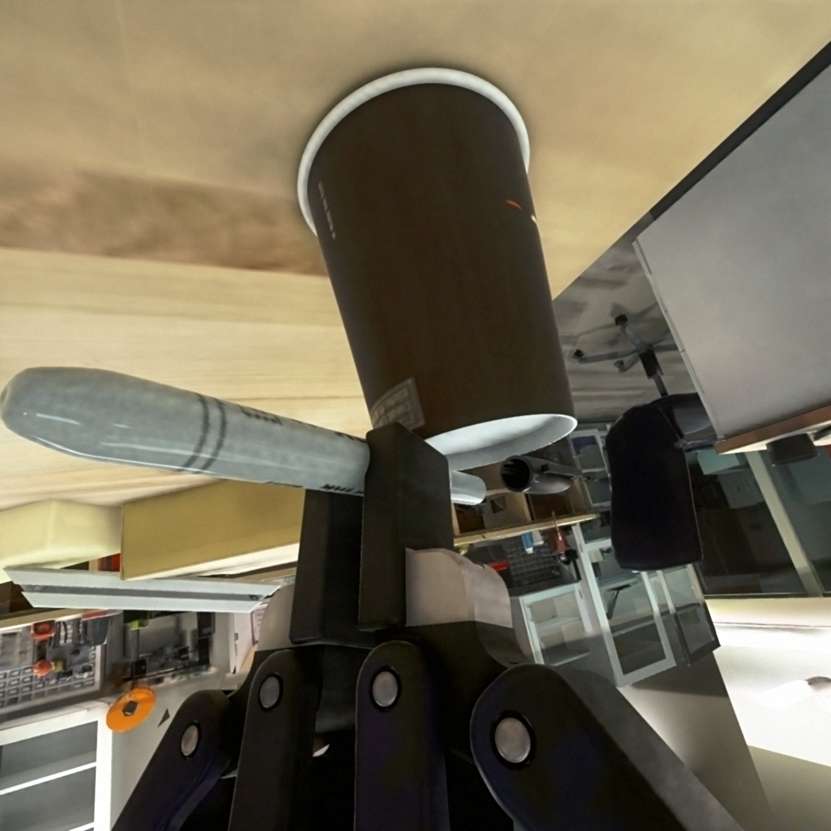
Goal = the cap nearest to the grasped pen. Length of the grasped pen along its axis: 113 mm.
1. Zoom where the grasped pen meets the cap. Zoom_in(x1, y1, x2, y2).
zoom_in(420, 410, 570, 560)
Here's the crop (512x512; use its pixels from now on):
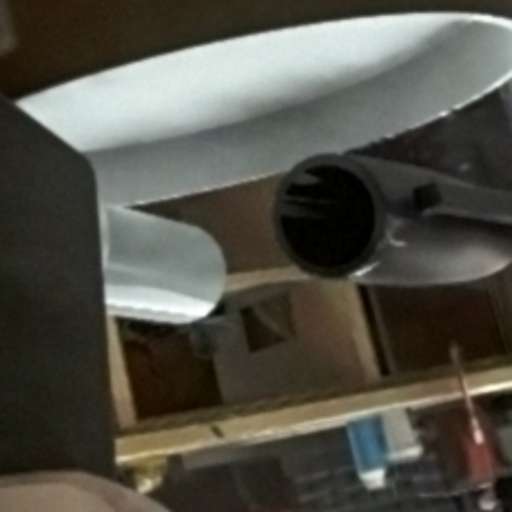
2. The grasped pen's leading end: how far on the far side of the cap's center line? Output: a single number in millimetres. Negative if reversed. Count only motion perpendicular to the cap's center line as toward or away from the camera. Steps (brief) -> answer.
Leading end at (180, 273), cap at (326, 215)
Gap along the axis ≈ 20.7 mm
Pushed straight in, it lands at (284, 278)
Its miss has a component of 38.9 px away from the camera
Scale that way ≈ 9.08 px/mm
Offset = 38.9 / 9.08 = 4.3 mm
Final answer: 4.3
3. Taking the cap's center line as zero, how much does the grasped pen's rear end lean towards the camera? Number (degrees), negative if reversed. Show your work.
If it were straight, the grasped pen would be seen about 31° from end-on
It's seen about 25° from end-on
Its rear end leans 31 - 25 = 6° towards the camera, so its leading end points away from the camera
Final answer: 6
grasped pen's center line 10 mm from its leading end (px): (132, 263)
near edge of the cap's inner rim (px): (375, 219)
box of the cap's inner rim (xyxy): [280, 164, 375, 267]
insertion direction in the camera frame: [0.61, 0.16, 0.77]
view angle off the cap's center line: 25 degrees
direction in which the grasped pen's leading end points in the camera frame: [0.52, 0.22, 0.82]
